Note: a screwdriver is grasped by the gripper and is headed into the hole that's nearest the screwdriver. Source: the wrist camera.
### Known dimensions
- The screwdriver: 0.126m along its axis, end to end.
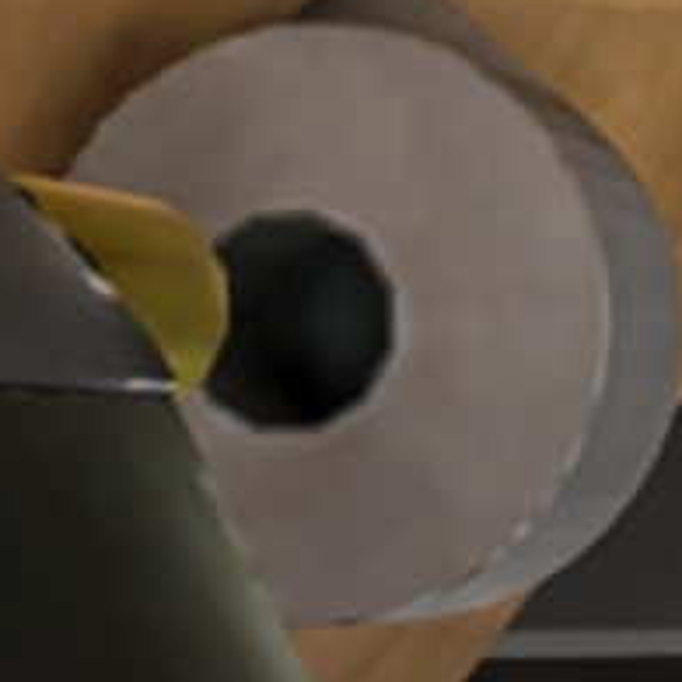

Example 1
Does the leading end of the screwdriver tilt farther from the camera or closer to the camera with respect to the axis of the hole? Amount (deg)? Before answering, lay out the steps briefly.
If it were straight, the screwdriver would be seen about 29° from end-on
It's seen about 36° from end-on
Its back end leans 36 - 29 = 7° farther from the camera, so its leading end points closer to the camera
Answer: 7° closer
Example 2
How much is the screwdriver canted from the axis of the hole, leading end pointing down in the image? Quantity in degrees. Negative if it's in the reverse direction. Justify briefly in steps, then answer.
Leading end at (142, 308)
10 mm back along its center line: (65, 302)
If it were straight, that would be at (78, 300)
The difference has a component of 3.1 px down in the image
At about 12.68 px/mm, that's 3.1 / 12.68 = 0.2 mm
Its back end leans asin(0.2 / 10) = 1° that way, so its leading end points up in the image
Answer: -1
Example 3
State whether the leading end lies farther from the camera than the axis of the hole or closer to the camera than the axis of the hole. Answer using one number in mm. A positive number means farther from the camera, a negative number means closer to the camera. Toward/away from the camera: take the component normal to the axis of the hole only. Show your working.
Leading end at (142, 308), hole at (283, 322)
Gap along the axis ≈ 46.9 mm
Pushed straight in, it lands at (385, 337)
Its miss has a component of 102.6 px closer to the camera
Scale that way ≈ 9.82 px/mm
Offset = 102.6 / 9.82 = 10.4 mm
Answer: -10.4
